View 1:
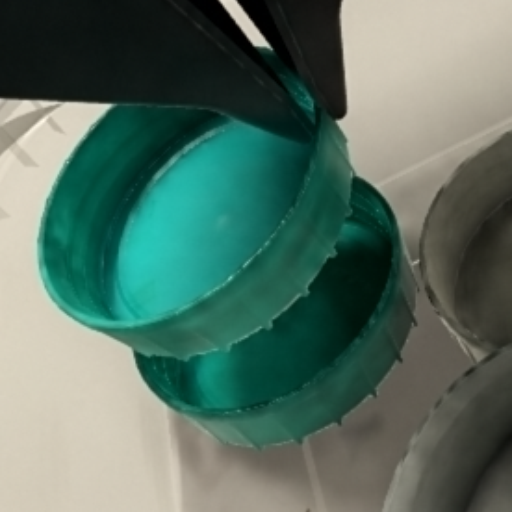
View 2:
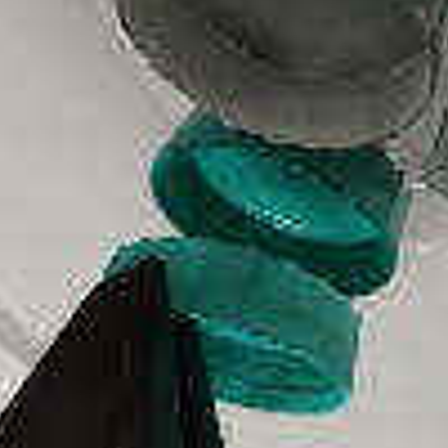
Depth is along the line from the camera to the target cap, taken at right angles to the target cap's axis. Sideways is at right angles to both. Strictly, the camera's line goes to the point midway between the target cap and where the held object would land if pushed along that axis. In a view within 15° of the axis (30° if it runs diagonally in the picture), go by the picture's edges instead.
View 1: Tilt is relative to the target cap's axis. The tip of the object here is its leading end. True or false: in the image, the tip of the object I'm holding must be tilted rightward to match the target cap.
False
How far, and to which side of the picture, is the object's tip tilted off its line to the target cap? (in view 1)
8° to the right
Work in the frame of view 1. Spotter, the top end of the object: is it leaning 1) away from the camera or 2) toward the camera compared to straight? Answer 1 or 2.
2
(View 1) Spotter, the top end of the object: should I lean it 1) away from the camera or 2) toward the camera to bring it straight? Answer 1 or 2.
1
